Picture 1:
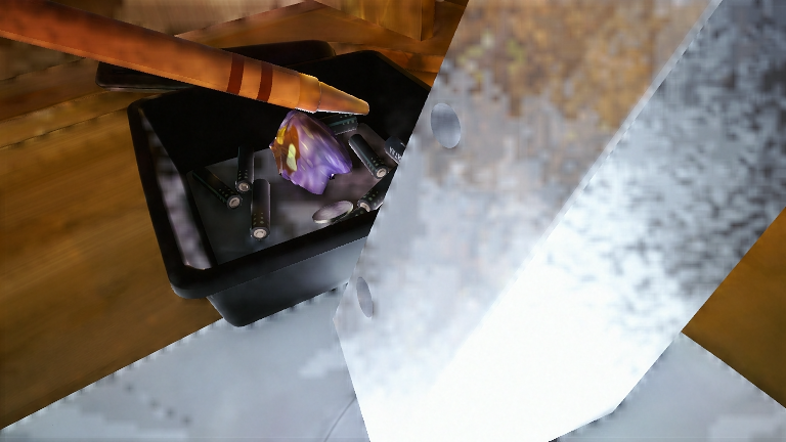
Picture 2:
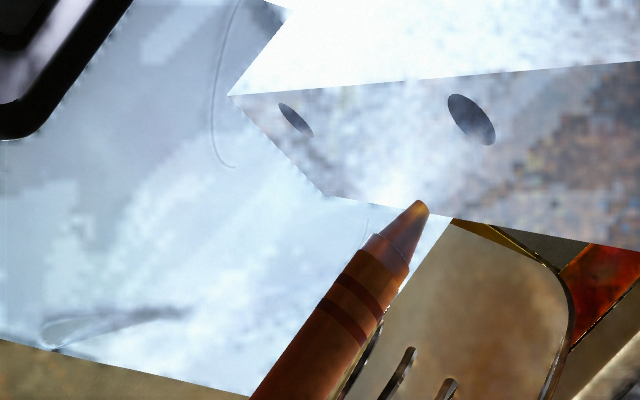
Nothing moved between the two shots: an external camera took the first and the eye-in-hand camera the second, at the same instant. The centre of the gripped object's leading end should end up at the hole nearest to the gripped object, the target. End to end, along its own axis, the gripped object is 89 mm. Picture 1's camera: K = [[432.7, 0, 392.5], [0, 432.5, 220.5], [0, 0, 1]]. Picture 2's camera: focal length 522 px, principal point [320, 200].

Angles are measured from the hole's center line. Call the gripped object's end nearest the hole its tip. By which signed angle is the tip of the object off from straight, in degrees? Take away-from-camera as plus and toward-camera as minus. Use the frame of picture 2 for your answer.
+5°

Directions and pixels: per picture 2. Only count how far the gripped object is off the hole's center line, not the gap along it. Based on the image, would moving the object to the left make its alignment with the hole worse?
No

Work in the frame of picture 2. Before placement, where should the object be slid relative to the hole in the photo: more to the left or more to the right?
It should be slid more to the left.
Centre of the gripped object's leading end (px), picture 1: [366, 108]
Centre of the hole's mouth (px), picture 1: [444, 125]
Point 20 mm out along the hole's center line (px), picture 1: [364, 109]
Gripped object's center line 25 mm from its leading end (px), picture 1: [236, 73]
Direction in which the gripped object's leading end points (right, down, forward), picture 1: [0.90, 0.14, 0.42]
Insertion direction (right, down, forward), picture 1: [0.87, 0.05, 0.49]
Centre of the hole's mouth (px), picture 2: [471, 120]
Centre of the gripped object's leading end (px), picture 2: [423, 206]
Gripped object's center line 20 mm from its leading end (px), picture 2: [360, 297]
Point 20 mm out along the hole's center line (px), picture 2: [420, 205]
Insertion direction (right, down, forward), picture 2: [0.54, -0.79, 0.29]
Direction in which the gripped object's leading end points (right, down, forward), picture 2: [0.58, -0.73, 0.36]
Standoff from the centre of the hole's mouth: 19.7 mm
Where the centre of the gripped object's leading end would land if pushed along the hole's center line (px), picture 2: [474, 122]
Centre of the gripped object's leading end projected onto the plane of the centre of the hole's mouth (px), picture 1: [446, 124]
